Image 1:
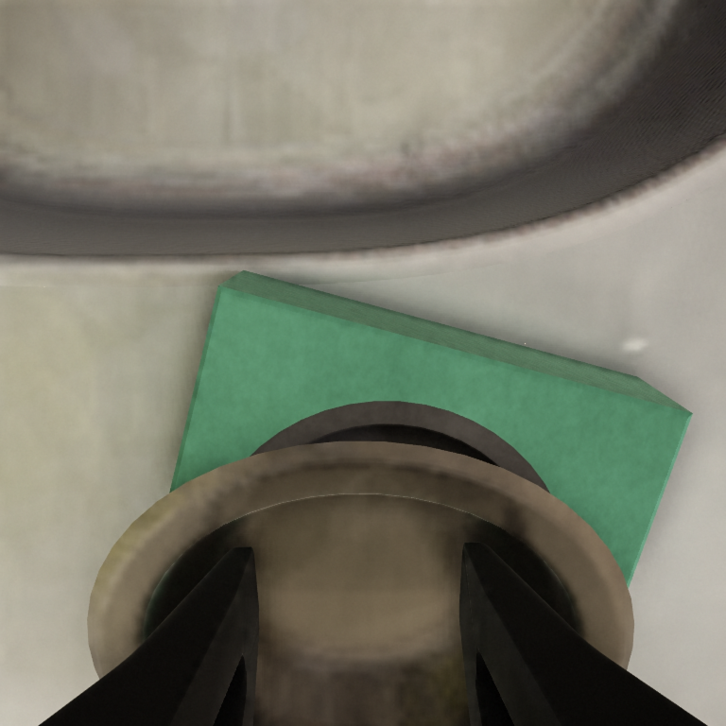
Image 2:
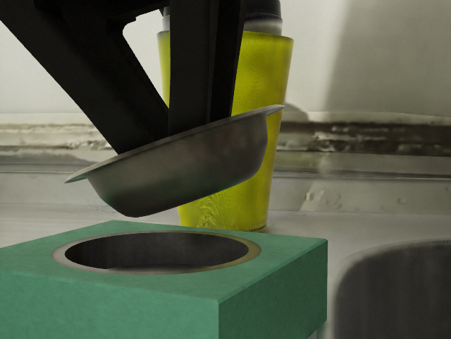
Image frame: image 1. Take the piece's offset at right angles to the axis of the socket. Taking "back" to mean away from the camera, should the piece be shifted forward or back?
back
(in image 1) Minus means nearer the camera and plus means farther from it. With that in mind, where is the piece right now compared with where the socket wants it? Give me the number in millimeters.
-10.6 mm
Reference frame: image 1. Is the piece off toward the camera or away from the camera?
toward the camera
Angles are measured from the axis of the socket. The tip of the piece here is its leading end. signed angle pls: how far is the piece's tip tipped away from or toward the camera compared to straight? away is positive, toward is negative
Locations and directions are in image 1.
-19.4°
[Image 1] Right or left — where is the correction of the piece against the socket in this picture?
Right
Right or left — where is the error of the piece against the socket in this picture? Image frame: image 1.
Left
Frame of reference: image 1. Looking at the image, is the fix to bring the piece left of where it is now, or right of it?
The fix is to bring it right.
